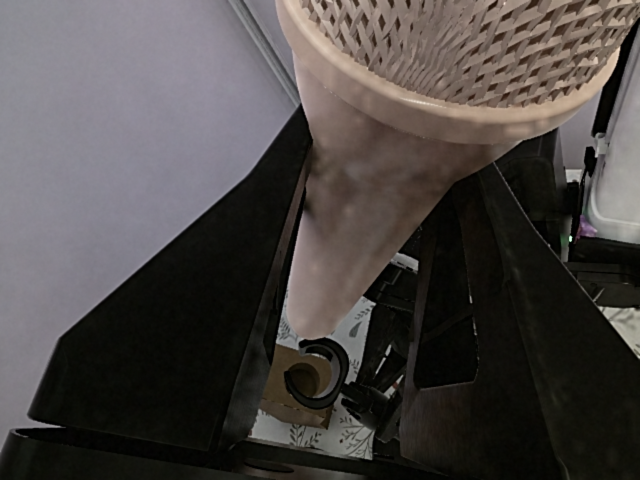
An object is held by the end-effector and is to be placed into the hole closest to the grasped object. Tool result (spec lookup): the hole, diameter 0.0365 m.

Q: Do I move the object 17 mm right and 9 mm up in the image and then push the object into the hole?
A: No. Tilt the object's tail end 8 degrees up in the image, pivoting on its leading end. Then make that move, and slide it straight in.
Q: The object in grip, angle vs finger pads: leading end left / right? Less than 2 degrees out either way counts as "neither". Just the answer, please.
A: neither
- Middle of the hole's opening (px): [302, 380]
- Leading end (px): [310, 319]
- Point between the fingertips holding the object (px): [380, 136]
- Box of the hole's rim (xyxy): [284, 362, 320, 399]
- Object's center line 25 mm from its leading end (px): [315, 308]
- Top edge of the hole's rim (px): [302, 362]
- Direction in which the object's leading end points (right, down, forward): [-0.12, 0.41, 0.90]
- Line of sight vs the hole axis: 15 degrees
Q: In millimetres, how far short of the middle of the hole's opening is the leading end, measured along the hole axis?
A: Can't tell exactly when looking along the axis: about 176 to 220 mm. A look from the side would settle it.
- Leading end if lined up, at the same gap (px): [338, 306]
